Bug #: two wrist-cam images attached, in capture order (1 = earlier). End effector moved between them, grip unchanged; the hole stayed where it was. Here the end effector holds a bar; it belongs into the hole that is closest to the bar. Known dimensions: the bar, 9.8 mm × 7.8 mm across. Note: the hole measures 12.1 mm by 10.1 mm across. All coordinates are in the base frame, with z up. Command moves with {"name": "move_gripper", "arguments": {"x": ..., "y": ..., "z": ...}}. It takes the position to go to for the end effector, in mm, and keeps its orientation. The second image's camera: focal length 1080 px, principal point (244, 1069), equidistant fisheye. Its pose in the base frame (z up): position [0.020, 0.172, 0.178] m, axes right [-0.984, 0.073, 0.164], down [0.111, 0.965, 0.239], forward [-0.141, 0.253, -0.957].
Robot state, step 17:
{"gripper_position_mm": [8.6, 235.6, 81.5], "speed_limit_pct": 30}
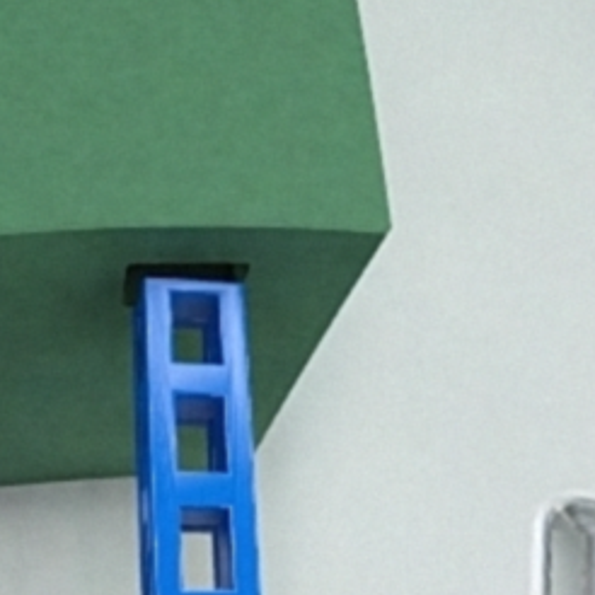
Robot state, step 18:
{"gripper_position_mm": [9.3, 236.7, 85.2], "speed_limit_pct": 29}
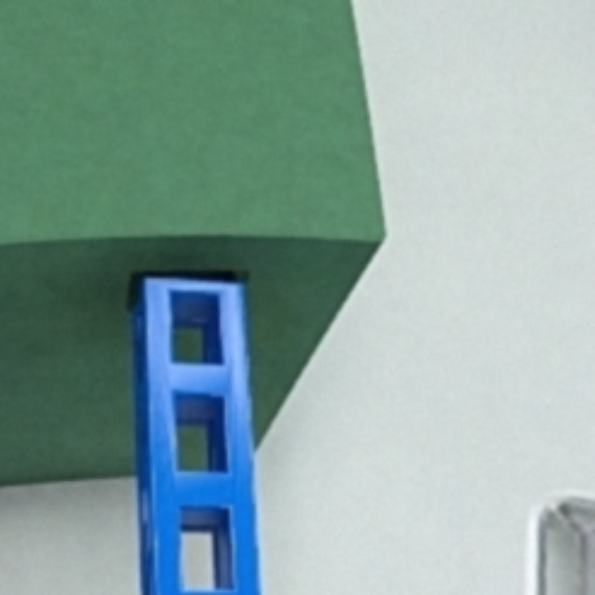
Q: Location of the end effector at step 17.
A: [8.6, 235.6, 81.5]
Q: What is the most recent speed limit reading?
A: 29%
